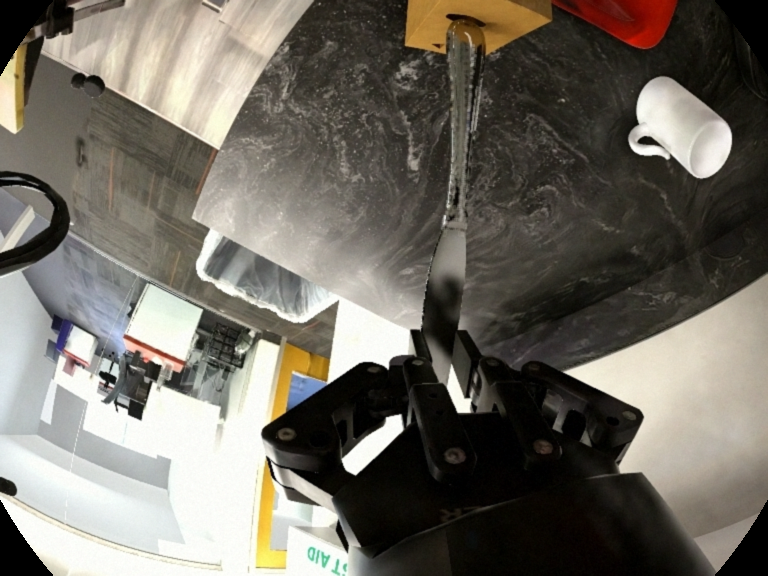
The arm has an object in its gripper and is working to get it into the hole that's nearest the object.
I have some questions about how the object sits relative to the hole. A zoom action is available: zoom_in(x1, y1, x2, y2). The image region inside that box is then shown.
zoom_in(390, 10, 530, 150)
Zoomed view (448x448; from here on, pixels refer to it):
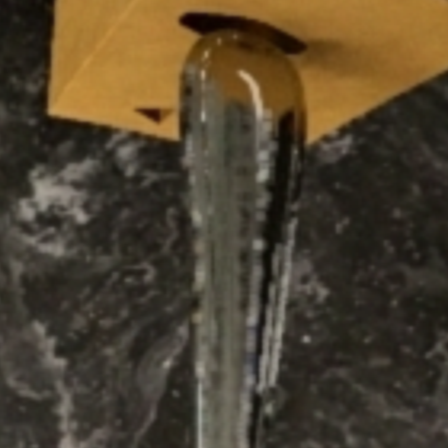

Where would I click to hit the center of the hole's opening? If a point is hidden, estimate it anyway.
(243, 33)

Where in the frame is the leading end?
(244, 35)

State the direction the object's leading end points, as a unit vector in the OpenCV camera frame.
[0.07, -0.96, -0.29]

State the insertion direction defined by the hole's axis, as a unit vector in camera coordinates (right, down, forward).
[0.07, -0.93, -0.37]

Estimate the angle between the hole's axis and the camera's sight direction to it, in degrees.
60°

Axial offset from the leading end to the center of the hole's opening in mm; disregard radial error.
1 mm

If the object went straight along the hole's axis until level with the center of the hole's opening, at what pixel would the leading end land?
(244, 33)

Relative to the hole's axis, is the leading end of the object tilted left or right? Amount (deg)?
Left, 1°

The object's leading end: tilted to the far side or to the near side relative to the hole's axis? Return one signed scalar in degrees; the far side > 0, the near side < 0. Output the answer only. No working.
5
